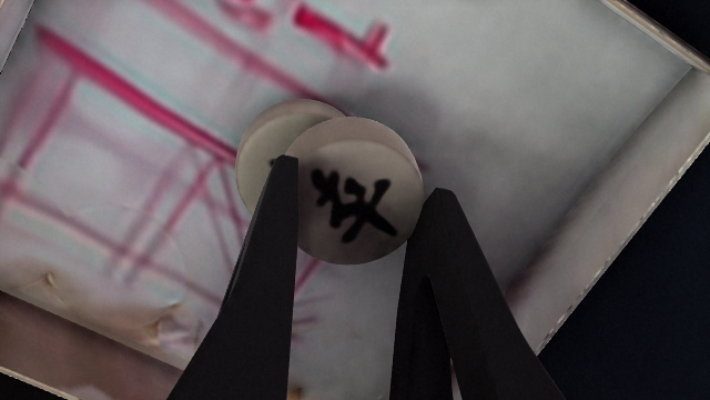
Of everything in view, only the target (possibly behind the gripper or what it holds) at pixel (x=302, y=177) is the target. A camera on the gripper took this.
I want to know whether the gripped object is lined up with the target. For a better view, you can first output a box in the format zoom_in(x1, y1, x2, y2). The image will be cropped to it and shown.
zoom_in(150, 0, 520, 370)
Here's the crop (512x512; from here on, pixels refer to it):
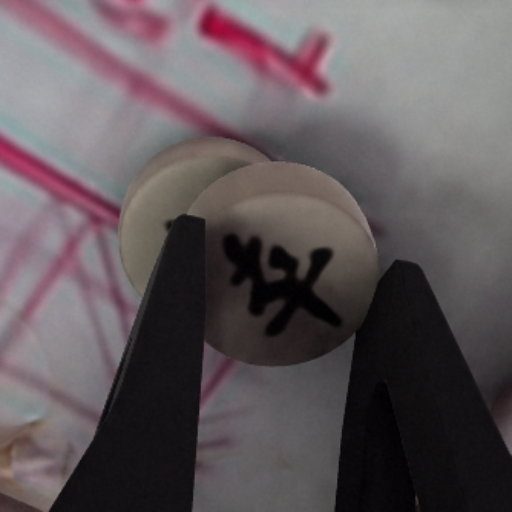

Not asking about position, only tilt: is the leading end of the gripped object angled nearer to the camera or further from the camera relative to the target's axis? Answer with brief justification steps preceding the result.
If it were straight, the gripped object would be seen about 22° from end-on
It's seen about 29° from end-on
Its back end leans 29 - 22 = 7° further from the camera, so its leading end points nearer to the camera
Answer: Nearer

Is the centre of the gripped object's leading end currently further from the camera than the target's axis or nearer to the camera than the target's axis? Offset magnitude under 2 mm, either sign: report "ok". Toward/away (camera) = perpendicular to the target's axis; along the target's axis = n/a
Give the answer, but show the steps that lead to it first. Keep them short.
Leading end at (272, 247), target at (211, 245)
Gap along the axis ≈ 5.9 mm
Pushed straight on, it lands at (269, 231)
Its miss has a component of 5.2 px nearer to the camera
Scale that way ≈ 6.55 px/mm
Offset = 5.2 / 6.55 = 0.8 mm
Answer: ok

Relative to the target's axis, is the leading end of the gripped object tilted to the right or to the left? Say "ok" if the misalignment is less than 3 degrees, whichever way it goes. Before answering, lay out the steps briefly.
Leading end at (272, 247)
10 mm back along its center line: (280, 284)
If it were straight, that would be at (279, 276)
The difference has a component of 0.4 px to the right
At about 7.72 px/mm, that's 0.4 / 7.72 = 0.1 mm
Its back end leans asin(0.1 / 10) = 1° that way, so its leading end points to the left
Answer: ok

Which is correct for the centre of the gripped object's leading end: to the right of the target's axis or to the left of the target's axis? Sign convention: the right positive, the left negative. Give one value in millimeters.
8.5

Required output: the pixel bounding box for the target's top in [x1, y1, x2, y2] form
[118, 156, 302, 328]

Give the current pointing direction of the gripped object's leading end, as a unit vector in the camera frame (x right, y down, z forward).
[-0.11, -0.50, 0.86]

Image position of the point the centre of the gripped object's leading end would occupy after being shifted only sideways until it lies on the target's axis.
(212, 261)
